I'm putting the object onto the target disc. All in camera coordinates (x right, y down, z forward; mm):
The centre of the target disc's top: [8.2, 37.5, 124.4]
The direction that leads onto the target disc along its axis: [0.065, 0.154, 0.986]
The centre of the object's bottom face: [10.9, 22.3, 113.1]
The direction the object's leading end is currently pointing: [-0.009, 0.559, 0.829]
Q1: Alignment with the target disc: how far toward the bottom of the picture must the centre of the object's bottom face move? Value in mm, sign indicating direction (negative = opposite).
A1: 13.3
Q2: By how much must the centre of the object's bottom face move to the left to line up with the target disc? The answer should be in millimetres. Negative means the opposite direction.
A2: 3.6
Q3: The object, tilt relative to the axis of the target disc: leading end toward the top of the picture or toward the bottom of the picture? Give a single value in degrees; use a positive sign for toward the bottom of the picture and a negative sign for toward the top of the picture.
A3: 25
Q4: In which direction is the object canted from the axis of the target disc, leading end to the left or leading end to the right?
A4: Left
